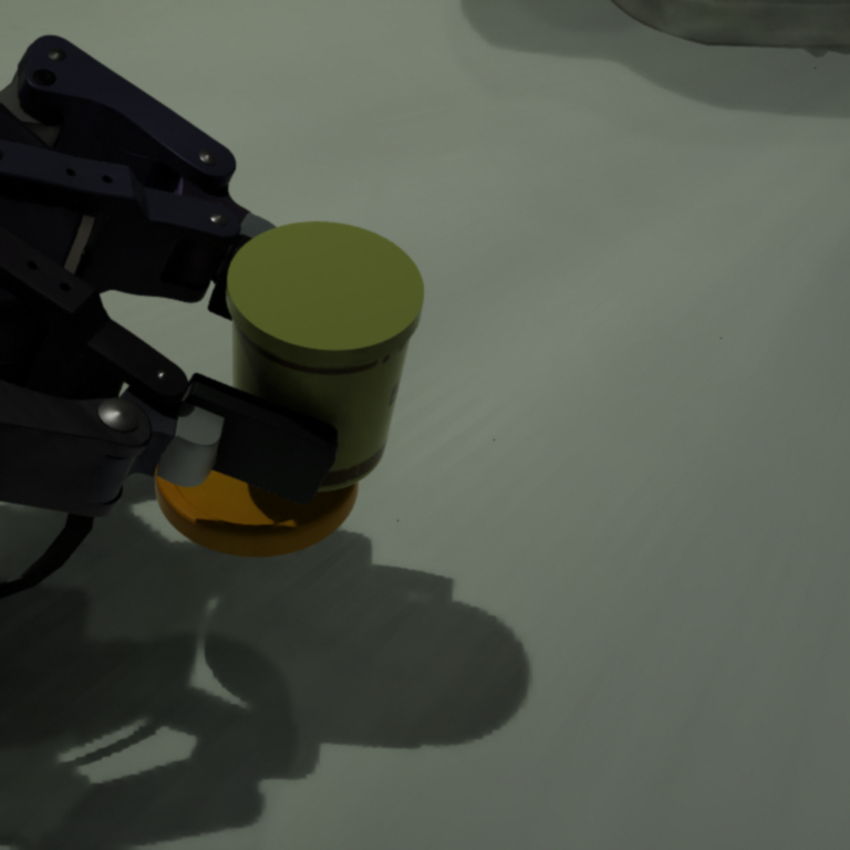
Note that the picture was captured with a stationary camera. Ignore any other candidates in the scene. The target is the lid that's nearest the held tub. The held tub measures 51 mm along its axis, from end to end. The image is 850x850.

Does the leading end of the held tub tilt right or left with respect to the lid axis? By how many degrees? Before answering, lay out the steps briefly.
Leading end at x=309, y=441
50 mm back along its center line: x=324, y=286
If it were straight, that would be at x=309, y=288
The difference has a component of 14.6 px right
At about 4.29 px/mm, that's 14.6 / 4.29 = 3.4 mm
Its back end leans asin(3.4 / 50) = 4° that way, so its leading end points left
So: 4 deg left
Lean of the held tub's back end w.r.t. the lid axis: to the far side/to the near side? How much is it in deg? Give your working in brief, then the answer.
Leading end at x=309, y=441
50 mm back along its center line: x=324, y=286
If it were straight, that would be at x=309, y=288
The difference has a component of 2.3 px to the far side
At about 2.84 px/mm, that's 2.3 / 2.84 = 0.8 mm
Its back end leans asin(0.8 / 50) = 1° that way, so its leading end points to the near side
So: 1 deg to the far side
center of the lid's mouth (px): x=256, y=462
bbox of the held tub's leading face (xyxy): [232, 389, 384, 495]
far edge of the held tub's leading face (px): x=308, y=389
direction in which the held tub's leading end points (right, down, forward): [-0.10, 0.73, 0.68]
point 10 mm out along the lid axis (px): x=256, y=433
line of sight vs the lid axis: 45 deg
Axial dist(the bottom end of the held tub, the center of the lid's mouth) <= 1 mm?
no
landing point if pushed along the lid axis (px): x=309, y=461
